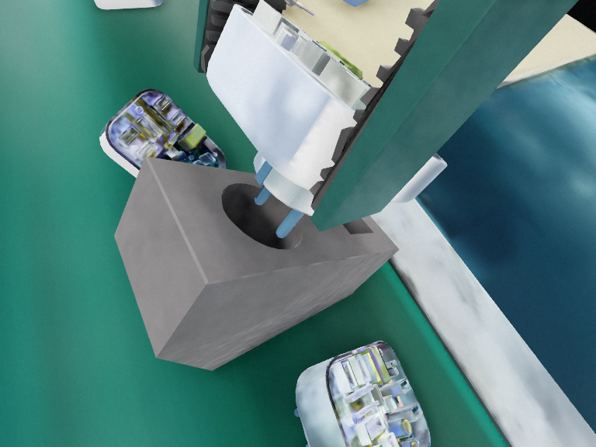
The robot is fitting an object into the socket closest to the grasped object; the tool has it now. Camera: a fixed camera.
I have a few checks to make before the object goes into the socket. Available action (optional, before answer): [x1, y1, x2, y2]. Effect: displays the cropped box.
[160, 0, 490, 330]
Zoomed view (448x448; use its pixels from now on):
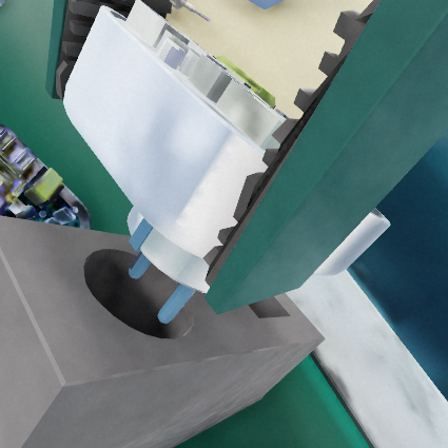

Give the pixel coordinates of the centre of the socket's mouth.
[142, 291]

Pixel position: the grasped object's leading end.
[146, 297]

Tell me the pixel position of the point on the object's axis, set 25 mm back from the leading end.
[191, 236]

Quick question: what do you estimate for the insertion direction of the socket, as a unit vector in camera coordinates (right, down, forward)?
[-0.55, 0.69, 0.48]

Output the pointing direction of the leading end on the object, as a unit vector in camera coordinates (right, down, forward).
[-0.56, 0.68, 0.47]

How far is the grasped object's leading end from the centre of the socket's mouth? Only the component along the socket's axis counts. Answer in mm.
1.1 mm

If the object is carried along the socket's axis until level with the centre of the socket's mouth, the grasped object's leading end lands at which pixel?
[144, 300]

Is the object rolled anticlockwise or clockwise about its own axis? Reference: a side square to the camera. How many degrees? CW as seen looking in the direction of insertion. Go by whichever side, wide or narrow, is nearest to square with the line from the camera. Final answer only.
36° clockwise

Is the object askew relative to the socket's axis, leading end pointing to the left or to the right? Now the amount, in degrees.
0°

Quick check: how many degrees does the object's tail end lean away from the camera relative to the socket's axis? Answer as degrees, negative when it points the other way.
0

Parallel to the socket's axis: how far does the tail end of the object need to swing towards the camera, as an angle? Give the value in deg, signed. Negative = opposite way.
0

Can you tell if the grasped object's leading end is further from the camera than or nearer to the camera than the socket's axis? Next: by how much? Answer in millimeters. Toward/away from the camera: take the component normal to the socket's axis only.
3.6 mm nearer
